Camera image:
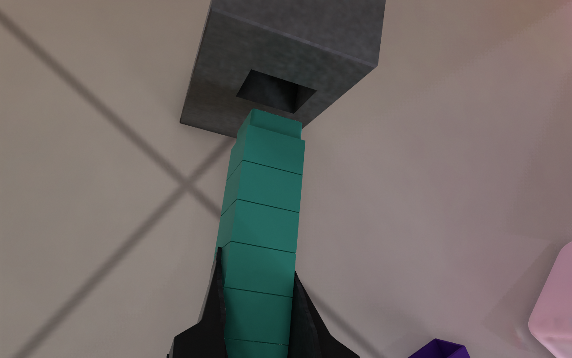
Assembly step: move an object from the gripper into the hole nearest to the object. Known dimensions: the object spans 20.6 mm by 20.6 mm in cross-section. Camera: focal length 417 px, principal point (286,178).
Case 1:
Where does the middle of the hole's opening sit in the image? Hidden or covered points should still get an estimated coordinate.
(274,93)
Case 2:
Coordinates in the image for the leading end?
(269,126)
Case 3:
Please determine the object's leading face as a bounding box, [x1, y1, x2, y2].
[237, 107, 303, 143]
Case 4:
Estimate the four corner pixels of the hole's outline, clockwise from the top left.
(251,69), (317,90), (293,113), (235,96)
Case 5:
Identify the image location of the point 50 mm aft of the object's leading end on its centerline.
(252,264)
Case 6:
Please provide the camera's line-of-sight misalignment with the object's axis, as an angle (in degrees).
60°
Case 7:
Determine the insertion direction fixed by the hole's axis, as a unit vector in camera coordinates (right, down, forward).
[0.16, -0.95, 0.25]
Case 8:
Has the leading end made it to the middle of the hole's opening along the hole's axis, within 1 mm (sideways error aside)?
no
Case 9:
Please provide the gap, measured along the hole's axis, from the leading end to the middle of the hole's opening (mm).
9 mm
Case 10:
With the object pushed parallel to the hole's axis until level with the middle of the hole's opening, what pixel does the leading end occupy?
(273,104)
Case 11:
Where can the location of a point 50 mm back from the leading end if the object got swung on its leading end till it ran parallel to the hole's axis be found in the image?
(242,266)
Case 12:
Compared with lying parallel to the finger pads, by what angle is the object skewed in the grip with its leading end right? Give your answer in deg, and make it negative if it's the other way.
0
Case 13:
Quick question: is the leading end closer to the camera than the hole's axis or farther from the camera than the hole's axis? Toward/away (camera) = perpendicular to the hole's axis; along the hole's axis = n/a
farther
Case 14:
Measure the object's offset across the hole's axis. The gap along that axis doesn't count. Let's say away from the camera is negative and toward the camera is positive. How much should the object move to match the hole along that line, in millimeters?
+9 mm
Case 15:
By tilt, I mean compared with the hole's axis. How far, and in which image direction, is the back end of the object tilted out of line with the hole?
3° to the right
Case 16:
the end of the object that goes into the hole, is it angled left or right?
left
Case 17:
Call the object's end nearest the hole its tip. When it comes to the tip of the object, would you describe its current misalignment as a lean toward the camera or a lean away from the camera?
Away
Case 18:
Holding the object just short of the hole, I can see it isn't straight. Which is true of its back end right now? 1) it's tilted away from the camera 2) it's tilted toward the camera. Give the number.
2
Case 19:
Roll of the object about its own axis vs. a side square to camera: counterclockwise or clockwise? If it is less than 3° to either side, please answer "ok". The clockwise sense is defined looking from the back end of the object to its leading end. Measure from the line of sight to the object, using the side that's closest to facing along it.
clockwise
